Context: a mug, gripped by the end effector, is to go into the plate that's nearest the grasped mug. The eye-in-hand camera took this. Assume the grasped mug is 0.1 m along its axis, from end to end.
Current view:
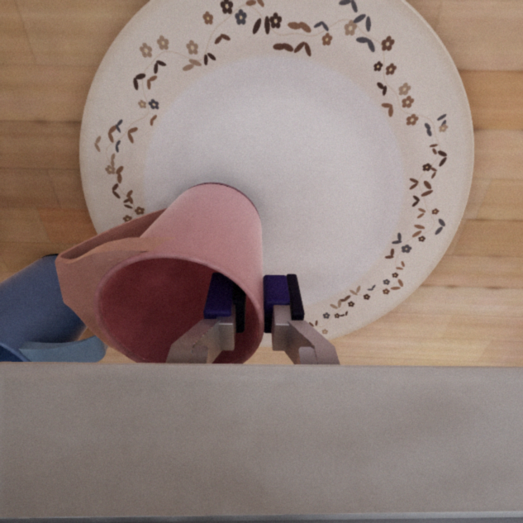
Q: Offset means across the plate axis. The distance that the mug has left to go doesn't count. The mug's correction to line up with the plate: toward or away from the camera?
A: Toward
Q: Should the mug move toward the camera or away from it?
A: toward
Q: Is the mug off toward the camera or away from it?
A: away
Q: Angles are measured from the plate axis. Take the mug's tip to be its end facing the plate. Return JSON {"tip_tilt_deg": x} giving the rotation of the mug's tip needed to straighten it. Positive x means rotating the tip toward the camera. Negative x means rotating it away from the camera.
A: {"tip_tilt_deg": -2}
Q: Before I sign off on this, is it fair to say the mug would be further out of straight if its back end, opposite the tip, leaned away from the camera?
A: Yes
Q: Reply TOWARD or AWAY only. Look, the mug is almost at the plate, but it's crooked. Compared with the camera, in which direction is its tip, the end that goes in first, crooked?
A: TOWARD
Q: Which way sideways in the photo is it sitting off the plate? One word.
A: left
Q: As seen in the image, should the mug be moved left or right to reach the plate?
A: Right
